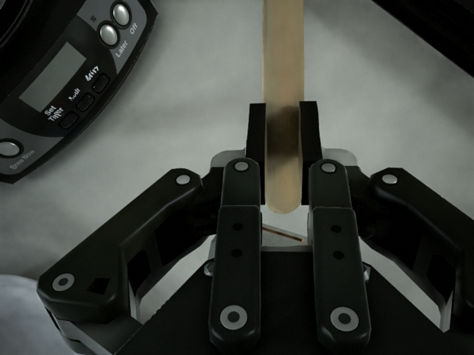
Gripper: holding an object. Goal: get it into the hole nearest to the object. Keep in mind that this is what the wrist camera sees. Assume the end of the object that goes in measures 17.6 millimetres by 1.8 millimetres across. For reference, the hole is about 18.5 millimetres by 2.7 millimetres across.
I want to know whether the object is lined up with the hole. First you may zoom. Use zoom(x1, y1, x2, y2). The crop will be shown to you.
zoom(200, 80, 380, 260)
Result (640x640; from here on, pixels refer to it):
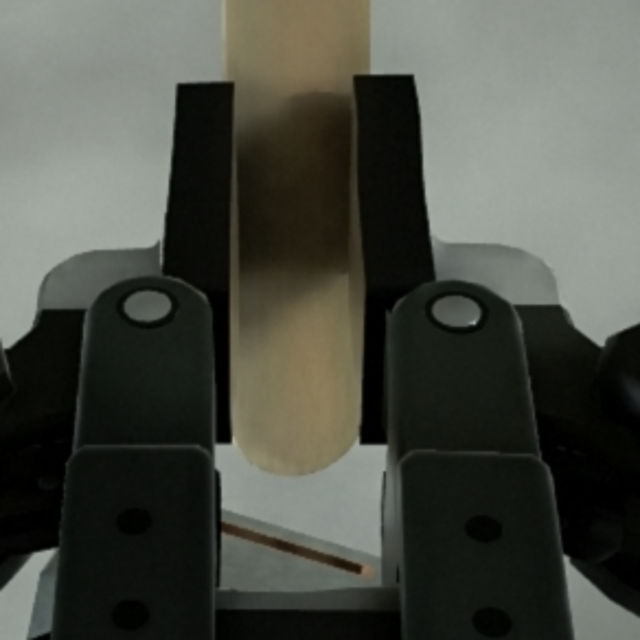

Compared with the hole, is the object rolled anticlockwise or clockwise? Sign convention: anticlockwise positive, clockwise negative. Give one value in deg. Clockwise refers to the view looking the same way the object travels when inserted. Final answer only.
24

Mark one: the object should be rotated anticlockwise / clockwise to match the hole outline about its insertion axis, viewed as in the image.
clockwise

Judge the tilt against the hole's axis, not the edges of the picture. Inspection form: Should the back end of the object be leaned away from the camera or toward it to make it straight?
The back end should be leaned 6° away from the camera.

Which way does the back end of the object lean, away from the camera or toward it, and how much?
Toward the camera, 6 degrees.

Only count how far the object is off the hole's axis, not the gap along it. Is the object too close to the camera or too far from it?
Too far

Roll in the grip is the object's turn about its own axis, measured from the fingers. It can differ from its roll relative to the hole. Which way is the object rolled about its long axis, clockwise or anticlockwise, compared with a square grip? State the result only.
Anticlockwise

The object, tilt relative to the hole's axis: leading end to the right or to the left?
Right

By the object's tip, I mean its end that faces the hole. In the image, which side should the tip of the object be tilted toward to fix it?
Left
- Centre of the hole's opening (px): (288, 547)
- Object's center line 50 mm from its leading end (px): (297, 96)
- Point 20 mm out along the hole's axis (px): (328, 402)
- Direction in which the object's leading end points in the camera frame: [0.04, 0.90, 0.44]
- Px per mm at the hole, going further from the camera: 3.8
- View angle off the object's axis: 60 deg
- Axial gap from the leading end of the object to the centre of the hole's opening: 4.8 mm
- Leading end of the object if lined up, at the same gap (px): (298, 513)
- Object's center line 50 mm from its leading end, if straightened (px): (398, 97)
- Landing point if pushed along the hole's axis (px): (288, 506)
